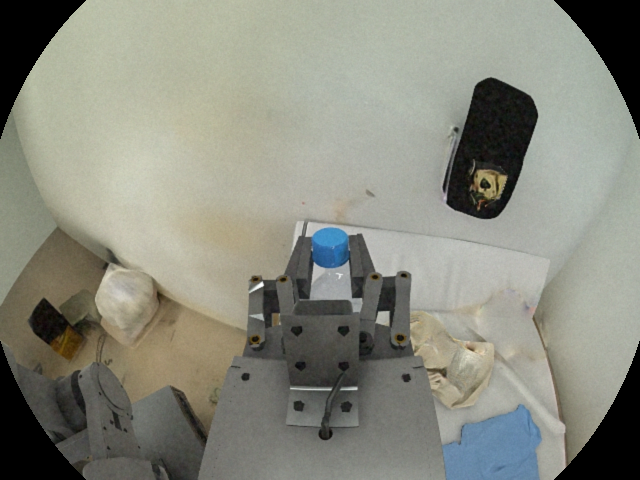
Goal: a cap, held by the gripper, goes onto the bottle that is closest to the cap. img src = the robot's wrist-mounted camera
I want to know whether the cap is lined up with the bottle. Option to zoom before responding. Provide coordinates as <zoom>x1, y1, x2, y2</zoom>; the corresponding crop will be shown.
<zoom>280, 200, 380, 300</zoom>
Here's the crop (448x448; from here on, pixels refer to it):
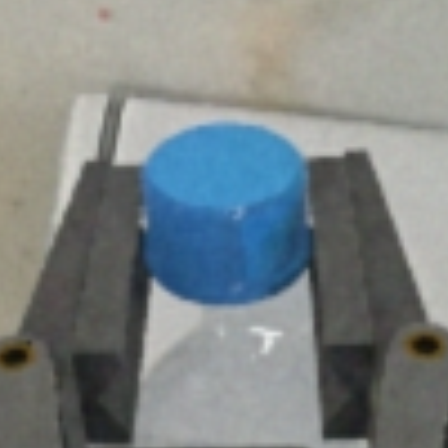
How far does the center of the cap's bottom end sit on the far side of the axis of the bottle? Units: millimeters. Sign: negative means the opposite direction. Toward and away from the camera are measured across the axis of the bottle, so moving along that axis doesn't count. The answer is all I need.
6.2
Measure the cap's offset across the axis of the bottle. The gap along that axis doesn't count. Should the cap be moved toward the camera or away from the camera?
toward the camera
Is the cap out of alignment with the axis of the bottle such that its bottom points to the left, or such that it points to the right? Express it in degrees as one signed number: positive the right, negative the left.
8
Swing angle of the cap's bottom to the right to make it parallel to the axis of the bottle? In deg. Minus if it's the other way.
-8
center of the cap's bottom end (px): x=228, y=250
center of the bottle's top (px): x=267, y=305
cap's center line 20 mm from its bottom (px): x=223, y=167
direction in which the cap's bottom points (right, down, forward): [0.07, 0.82, 0.57]
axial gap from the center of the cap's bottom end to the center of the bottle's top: 7.5 mm
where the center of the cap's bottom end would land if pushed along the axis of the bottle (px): x=225, y=276
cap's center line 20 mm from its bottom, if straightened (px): x=237, y=175
